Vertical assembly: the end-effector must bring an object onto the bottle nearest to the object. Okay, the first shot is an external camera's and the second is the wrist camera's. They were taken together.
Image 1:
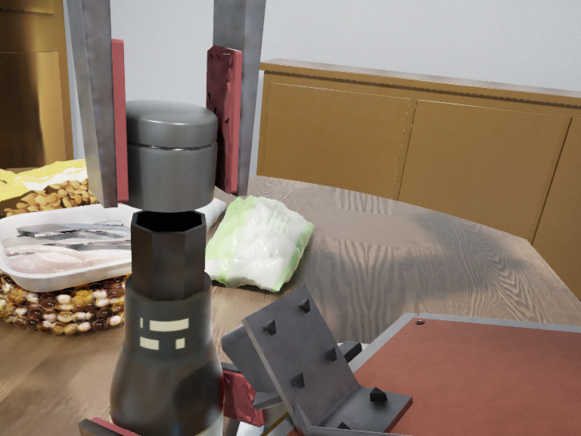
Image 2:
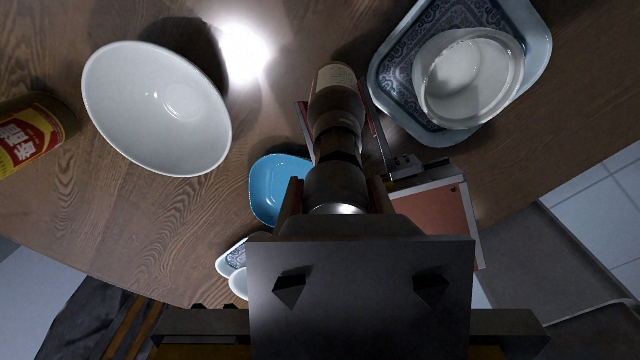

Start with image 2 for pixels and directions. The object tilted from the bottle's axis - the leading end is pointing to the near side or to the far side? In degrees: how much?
Near side, 3 deg
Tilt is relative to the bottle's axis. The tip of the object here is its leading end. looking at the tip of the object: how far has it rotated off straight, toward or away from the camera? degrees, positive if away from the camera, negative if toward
-3°
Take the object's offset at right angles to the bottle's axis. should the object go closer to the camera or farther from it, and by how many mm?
closer to the camera, 1.9 mm
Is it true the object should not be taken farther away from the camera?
Yes
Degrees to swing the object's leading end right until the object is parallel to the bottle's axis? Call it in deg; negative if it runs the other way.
1
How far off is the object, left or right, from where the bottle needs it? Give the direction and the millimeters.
2.2 mm left
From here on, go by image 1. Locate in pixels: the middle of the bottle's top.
(169, 218)
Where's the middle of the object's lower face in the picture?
(165, 193)
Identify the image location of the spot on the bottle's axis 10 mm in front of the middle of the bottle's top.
(169, 190)
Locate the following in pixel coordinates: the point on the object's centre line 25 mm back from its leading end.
(167, 115)
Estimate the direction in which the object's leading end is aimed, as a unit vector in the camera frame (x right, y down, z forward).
[-0.14, 0.91, 0.39]
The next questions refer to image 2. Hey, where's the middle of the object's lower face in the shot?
(334, 185)
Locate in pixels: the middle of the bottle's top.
(338, 171)
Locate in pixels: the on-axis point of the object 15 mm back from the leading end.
(335, 206)
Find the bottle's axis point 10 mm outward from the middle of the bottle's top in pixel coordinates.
(338, 182)
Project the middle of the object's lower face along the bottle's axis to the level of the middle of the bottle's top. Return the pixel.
(334, 174)
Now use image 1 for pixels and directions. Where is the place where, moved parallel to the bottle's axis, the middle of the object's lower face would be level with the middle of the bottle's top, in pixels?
(165, 221)
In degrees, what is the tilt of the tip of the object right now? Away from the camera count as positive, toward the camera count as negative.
+2°
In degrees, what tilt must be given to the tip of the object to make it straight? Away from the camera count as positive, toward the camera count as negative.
-2°
